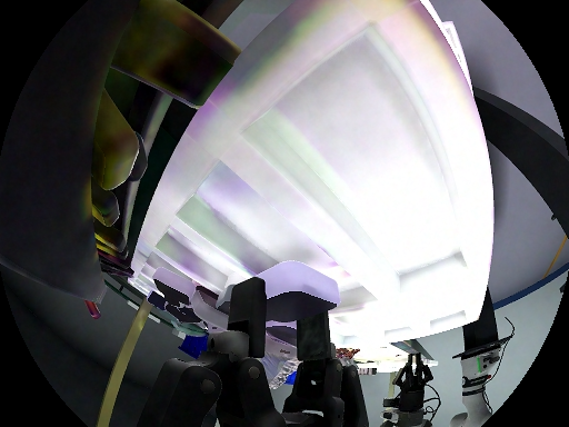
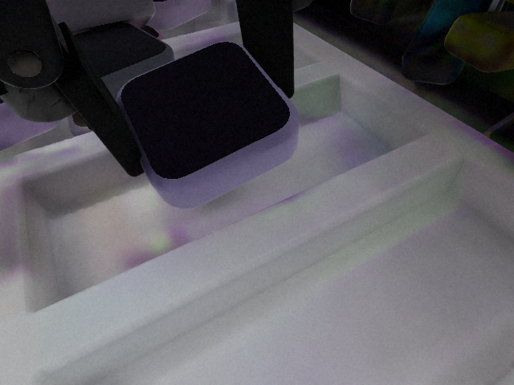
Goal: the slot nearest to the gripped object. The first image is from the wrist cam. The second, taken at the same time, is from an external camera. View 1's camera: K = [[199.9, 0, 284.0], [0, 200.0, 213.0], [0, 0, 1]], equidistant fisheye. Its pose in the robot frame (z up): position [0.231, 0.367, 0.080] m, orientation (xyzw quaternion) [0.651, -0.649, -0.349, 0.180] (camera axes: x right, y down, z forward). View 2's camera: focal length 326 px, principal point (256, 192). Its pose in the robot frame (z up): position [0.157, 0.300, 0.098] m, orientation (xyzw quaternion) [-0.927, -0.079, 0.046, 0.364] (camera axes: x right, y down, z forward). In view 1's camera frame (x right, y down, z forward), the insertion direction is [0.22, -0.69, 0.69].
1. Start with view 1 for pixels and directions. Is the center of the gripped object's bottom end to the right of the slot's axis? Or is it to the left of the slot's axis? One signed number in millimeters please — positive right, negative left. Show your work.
Leading end at (287, 285), slot at (291, 268)
Gap along the axis ≈ 7.5 mm
Pushed straight in, it lands at (290, 274)
Its miss has a component of 0.2 px left
Scale that way ≈ 1.7 px/mm
Offset = 0.2 / 1.7 = 0.1 mm
Answer: -0.1

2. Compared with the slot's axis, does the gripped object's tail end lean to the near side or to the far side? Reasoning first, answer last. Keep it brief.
If it were straight, the gripped object would be seen about 66° from end-on
It's seen about 65° from end-on
Its tail end leans 66 - 65 = 1° to the near side, so its leading end points to the far side
Answer: near side

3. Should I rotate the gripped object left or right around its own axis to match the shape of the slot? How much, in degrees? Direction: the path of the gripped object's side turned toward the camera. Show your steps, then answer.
Across its leading end, its midline runs from (260, 296) to (320, 270)
Matched to the slot, that would run from (261, 296) to (319, 269)
So it's rolled about 2° right
Answer: left, 2°

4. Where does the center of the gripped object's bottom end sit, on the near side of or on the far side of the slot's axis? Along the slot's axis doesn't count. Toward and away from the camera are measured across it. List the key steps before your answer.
View 1: leading end at (287, 285), slot at (291, 268)
View 2: leading end at (212, 134), slot at (235, 156)
Let g be the gap along the axis, d the offset away from view 1's camera, and s the offset to the right in view 1
s ≈ -0.1 mm
In view 1 it looks 10.5 mm out along the axis: 0.87 g + 0.49 d = 10.5
In view 2 it looks -7.1 mm across the axis (right is positive): -0.89 d - 0.45 s = -7.1
Solving: g = 7.5 mm, d = 8.0 mm
Answer: far side

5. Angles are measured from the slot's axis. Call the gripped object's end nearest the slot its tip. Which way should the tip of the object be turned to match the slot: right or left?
Right

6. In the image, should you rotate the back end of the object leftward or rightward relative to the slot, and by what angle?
Leftward, 16°

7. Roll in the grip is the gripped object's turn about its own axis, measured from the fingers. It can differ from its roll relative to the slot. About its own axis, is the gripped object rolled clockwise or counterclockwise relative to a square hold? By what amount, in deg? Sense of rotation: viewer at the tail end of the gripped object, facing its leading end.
clockwise, 1°
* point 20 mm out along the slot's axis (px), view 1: (283, 300)
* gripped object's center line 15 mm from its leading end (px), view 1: (288, 309)
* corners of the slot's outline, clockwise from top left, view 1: (216, 157), (380, 301), (323, 311), (175, 212)
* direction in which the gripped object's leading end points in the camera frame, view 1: [-0.05, -0.70, 0.71]
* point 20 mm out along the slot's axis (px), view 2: (230, 106)
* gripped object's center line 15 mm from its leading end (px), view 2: (201, 103)
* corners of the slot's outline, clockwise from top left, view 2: (18, 182), (340, 75), (431, 132), (29, 314)
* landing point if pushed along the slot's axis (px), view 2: (215, 151)
